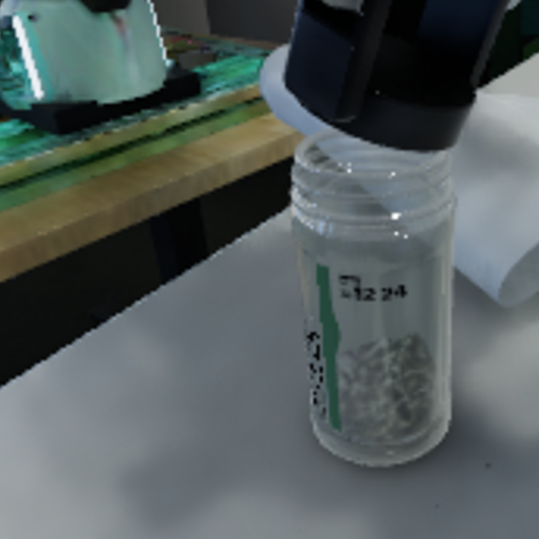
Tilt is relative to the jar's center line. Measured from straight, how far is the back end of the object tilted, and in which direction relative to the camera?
5°, toward the camera
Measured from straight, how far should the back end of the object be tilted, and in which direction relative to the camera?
5°, away from the camera
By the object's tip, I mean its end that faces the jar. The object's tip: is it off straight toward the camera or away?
Away, by 5°.
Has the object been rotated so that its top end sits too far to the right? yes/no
yes
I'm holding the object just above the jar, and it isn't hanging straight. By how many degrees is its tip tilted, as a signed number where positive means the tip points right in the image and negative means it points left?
-19°
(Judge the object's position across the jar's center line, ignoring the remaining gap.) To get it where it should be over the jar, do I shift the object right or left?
left
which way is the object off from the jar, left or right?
right
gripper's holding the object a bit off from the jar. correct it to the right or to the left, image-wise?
to the left
